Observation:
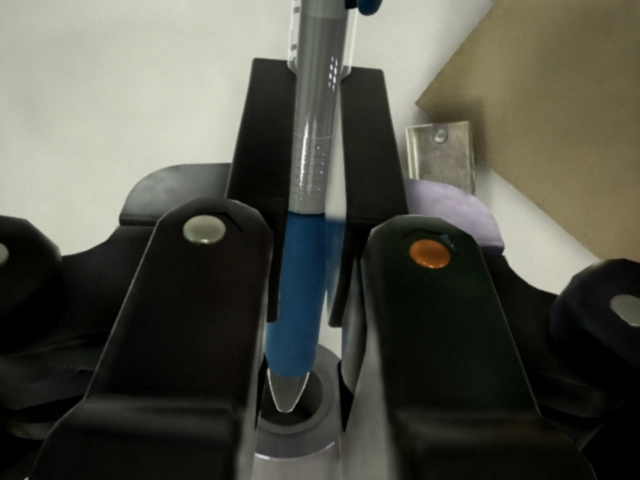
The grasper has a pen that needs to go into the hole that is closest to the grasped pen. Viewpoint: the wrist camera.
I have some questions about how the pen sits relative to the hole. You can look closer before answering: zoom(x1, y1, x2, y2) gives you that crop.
zoom(170, 230, 420, 480)
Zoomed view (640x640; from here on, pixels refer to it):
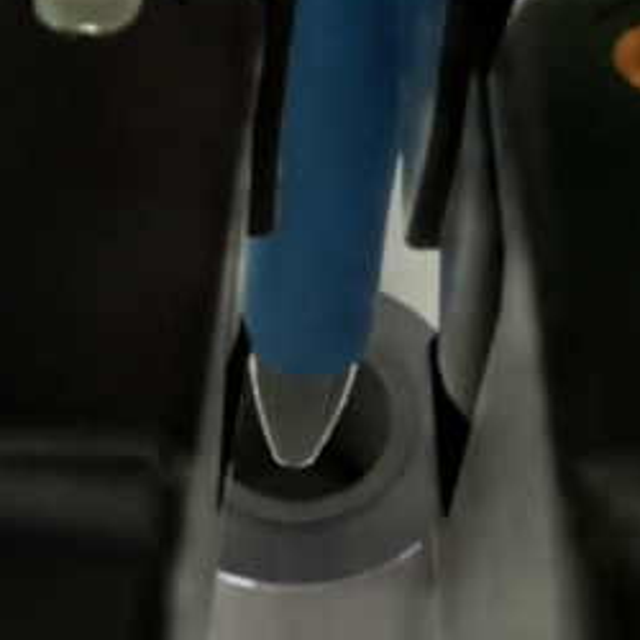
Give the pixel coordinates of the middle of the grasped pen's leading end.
(294, 450)
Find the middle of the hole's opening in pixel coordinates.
(298, 415)
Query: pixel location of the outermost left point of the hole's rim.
(203, 416)
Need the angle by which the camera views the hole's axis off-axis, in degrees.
33°
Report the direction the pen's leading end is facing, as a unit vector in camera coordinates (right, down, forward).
[-0.11, 0.83, 0.55]
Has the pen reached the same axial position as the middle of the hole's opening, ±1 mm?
Yes
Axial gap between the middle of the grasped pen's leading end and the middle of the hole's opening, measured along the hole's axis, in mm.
0.4 mm
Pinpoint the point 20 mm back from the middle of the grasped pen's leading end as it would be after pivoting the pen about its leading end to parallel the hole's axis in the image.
(294, 315)
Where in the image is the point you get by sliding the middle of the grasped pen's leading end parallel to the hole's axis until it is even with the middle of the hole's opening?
(294, 453)
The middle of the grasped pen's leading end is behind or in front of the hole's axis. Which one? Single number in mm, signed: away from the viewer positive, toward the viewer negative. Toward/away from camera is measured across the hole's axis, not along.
-4.0
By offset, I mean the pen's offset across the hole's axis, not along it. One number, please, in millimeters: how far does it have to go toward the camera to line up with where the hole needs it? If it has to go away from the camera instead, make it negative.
-4.0 mm
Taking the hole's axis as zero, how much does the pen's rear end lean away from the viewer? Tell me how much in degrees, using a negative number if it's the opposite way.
8
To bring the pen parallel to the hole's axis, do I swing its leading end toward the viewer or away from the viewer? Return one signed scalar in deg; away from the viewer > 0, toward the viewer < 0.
8
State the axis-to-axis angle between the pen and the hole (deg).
9°
